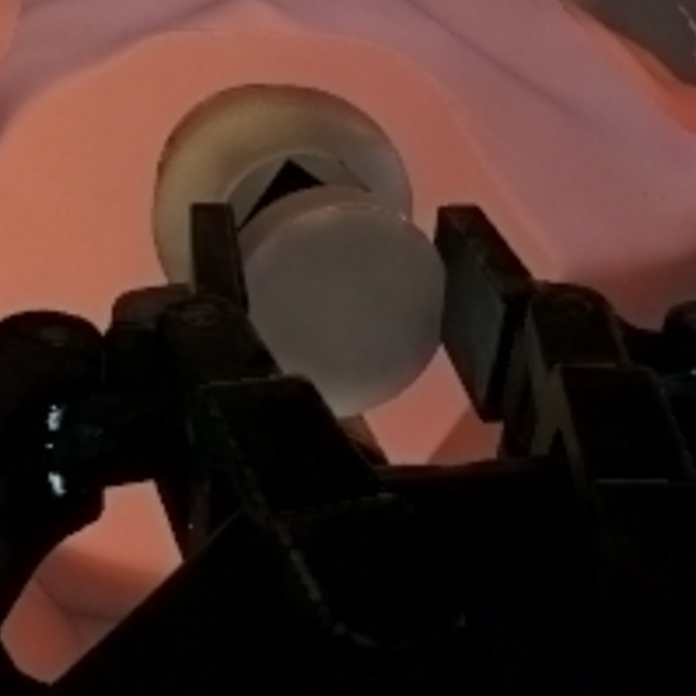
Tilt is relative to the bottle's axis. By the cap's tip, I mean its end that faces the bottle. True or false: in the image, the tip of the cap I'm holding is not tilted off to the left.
False
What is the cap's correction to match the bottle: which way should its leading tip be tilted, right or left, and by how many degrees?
Right, 5 degrees
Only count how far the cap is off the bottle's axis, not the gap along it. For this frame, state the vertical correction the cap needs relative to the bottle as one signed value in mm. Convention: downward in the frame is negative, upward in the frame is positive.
+8.7 mm
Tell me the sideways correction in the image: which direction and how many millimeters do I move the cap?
Left, 3.6 mm
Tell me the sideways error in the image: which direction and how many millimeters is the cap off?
Right, 3.6 mm
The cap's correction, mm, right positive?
-3.6 mm
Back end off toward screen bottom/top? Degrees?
Toward screen bottom, 9°
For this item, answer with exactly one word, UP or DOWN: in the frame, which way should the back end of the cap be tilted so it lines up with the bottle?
UP
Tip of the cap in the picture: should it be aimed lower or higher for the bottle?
lower
